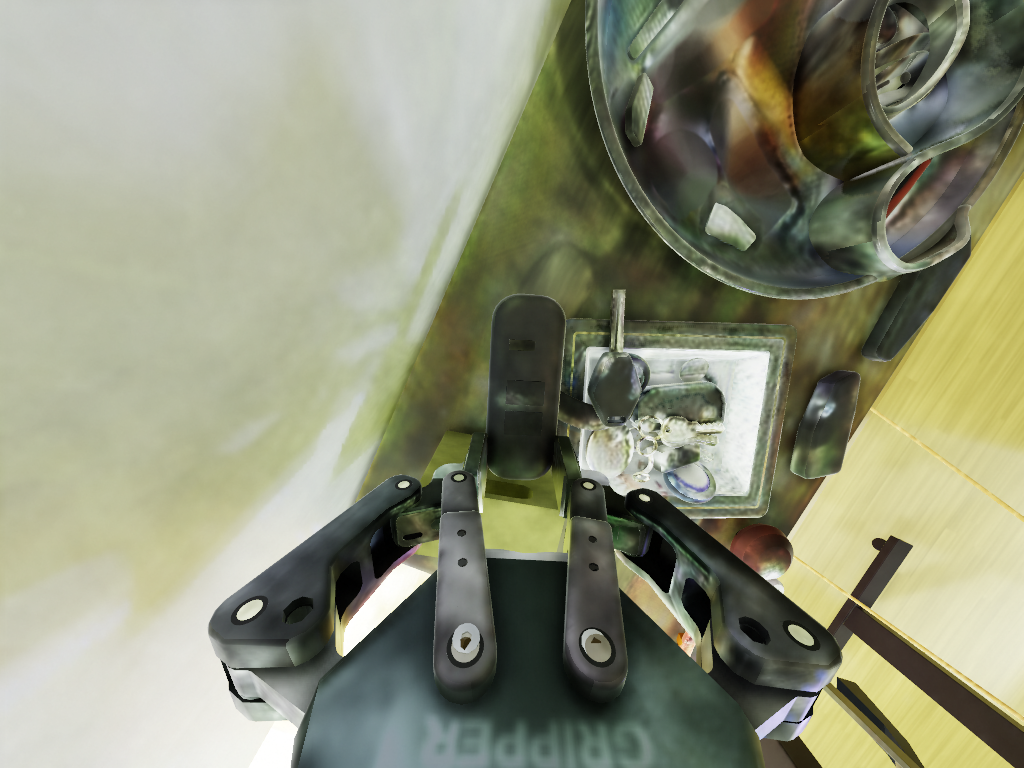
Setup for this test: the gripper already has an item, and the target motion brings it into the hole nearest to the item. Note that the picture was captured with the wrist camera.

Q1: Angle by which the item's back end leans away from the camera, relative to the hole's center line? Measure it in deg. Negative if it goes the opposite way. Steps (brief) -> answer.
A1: If it were straight, the item would be seen about 65° from end-on
It's seen about 64° from end-on
Its back end leans 65 - 64 = 1° towards the camera, so its leading end points away from the camera
So: -1

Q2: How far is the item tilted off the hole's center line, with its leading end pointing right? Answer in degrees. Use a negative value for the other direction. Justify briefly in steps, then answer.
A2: Leading end at [518, 478]
50 mm back along its center line: [524, 384]
If it were straight, that would be at [538, 386]
The difference has a component of 14.4 px left
At about 2.0 px/mm, that's 14.4 / 2.0 = 7.2 mm
Its back end leans asin(7.2 / 50) = 8° that way, so its leading end points right
So: +8

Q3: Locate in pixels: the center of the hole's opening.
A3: [498, 487]

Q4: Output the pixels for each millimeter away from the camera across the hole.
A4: 0.9

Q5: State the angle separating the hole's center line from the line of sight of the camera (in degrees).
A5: 63

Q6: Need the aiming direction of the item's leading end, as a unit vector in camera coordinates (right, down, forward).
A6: [-0.06, 0.99, 0.15]

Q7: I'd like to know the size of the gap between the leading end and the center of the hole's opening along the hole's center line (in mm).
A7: 7.3

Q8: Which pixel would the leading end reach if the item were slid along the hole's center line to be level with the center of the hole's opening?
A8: [515, 491]
